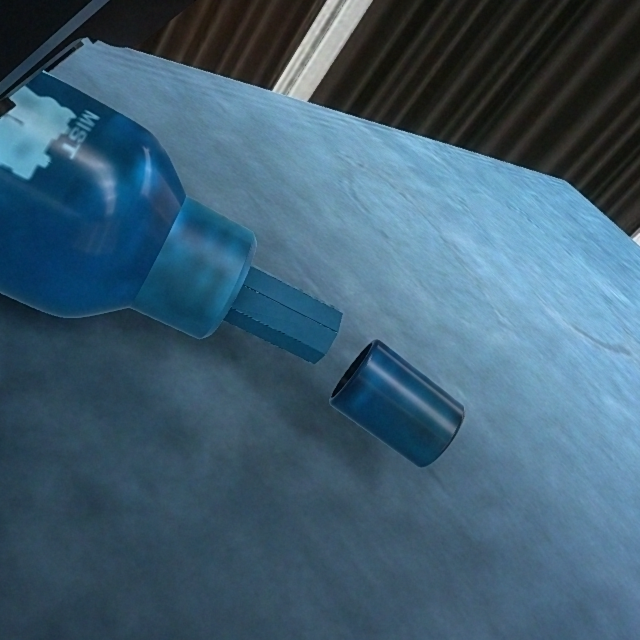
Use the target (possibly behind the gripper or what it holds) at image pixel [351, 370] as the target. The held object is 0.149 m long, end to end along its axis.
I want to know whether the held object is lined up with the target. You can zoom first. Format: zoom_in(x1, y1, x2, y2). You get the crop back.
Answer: zoom_in(90, 90, 480, 480)
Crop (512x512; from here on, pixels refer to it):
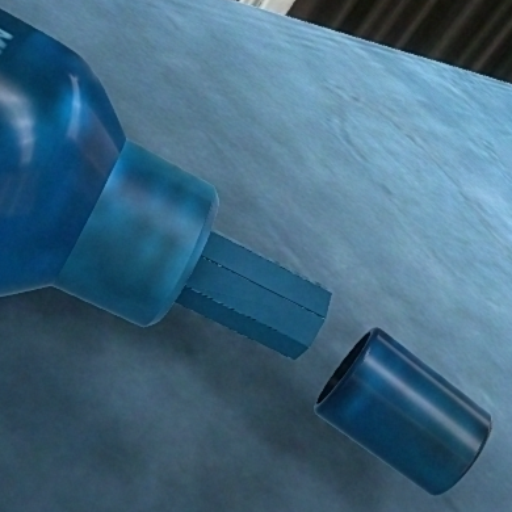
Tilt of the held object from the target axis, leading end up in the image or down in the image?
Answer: up
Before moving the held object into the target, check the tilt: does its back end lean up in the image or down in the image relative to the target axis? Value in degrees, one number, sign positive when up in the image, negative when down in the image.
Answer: -10
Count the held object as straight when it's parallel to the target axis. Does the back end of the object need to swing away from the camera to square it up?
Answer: Yes
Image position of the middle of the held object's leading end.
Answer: x=310, y=322
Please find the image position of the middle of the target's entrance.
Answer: x=343, y=367
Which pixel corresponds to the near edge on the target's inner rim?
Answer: x=347, y=371
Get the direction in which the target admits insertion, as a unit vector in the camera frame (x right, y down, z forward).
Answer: [0.80, 0.60, 0.03]
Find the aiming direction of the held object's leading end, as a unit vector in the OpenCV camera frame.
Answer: [0.86, 0.43, 0.28]
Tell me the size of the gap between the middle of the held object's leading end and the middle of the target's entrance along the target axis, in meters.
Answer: 0.0091 m
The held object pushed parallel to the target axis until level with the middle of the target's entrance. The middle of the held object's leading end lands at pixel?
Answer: x=353, y=355
